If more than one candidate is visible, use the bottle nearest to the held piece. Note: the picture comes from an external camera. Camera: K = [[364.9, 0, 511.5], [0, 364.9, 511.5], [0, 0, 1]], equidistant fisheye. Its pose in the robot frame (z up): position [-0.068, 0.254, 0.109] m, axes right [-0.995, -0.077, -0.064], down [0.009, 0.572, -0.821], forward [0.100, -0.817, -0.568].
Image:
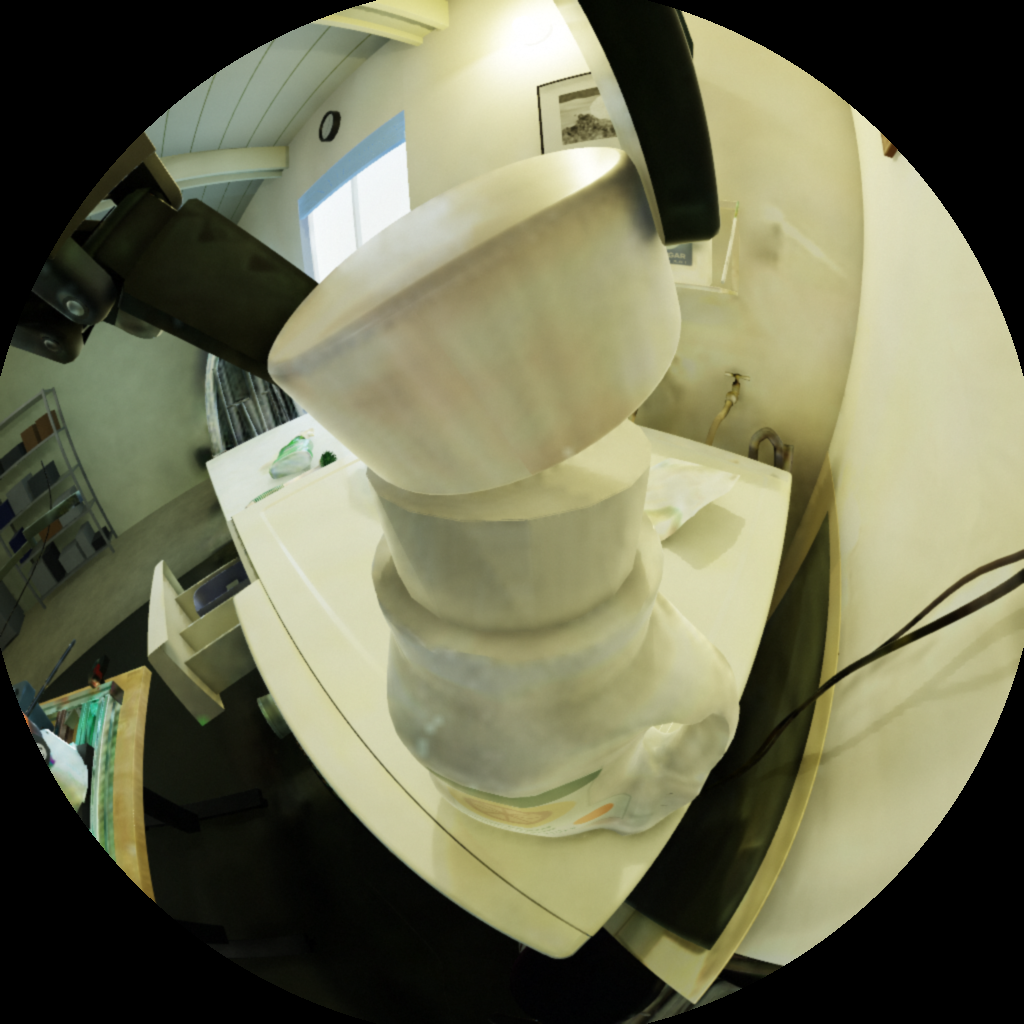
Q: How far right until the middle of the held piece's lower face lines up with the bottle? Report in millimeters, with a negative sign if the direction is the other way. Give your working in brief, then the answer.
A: Lower end at [502, 347], bottle at [507, 436]
Gap along the axis ≈ 17.4 mm
Pushed straight on, it lands at [509, 436]
Its miss has a component of 1.8 px right
Scale that way ≈ 5.12 px/mm
Offset = 1.8 / 5.12 = 0.4 mm
Answer: -0.4
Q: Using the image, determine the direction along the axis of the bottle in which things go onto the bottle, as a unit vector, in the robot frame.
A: [0.00, 0.00, -1.00]
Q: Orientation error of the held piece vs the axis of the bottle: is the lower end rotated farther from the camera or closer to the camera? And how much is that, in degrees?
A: 25° farther
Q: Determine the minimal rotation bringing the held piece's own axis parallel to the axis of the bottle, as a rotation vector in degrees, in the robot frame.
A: [26, -20, 0]
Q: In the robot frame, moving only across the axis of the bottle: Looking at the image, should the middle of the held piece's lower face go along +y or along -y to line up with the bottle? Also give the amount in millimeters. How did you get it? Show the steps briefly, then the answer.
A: Move right ≈ -0.4 mm, along [-0.99, -0.11, 0.00]
Move farther from the camera ≈ -0.3 mm, along [0.11, -0.99, 0.00]
y: -0.4 × -0.11 + -0.3 × -0.99 = 0.3 mm
Answer: 0.3 mm +y
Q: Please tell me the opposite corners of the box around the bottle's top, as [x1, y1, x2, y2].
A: [367, 396, 651, 520]
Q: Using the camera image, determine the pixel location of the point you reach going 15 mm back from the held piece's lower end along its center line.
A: [461, 280]
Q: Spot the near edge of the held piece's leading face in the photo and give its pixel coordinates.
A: [553, 474]
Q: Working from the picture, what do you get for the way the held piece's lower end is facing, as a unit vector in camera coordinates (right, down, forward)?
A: [0.41, 0.45, 0.79]
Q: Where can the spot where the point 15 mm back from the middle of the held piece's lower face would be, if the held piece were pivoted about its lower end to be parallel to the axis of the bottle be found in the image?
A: [496, 265]
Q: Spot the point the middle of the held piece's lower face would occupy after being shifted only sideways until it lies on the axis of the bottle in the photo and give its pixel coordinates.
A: [500, 348]
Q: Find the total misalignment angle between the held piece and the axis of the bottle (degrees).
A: 32
